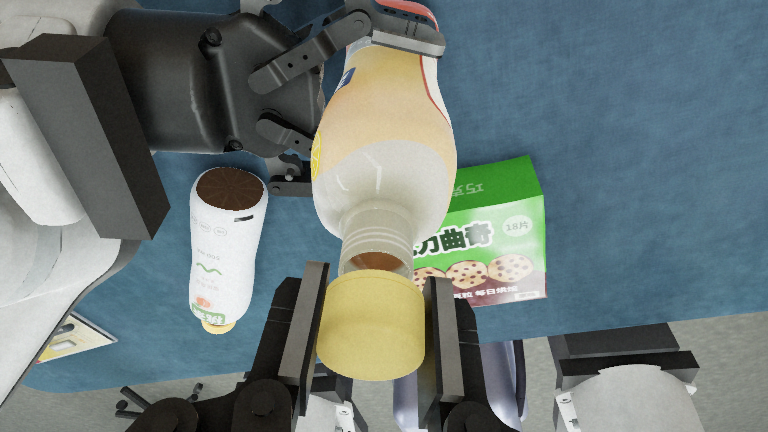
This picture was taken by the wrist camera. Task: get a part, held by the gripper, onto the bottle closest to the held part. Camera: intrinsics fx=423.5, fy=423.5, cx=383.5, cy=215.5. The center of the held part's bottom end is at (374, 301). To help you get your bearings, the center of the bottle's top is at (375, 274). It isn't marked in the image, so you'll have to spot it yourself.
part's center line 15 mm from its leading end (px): (370, 345)
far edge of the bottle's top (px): (374, 297)
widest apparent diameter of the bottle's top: 76 px
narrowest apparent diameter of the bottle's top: 48 px
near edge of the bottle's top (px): (377, 248)
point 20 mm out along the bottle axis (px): (372, 325)
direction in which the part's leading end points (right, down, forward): [0.05, -0.68, 0.73]
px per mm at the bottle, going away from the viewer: 1.9
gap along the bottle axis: 14.4 mm
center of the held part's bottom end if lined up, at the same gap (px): (373, 310)
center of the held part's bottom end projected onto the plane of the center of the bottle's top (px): (376, 265)
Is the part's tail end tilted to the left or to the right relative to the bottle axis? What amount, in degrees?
0°
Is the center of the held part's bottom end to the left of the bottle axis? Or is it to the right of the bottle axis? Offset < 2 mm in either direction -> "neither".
neither
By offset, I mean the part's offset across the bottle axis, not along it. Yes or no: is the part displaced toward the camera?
Yes
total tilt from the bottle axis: 0°
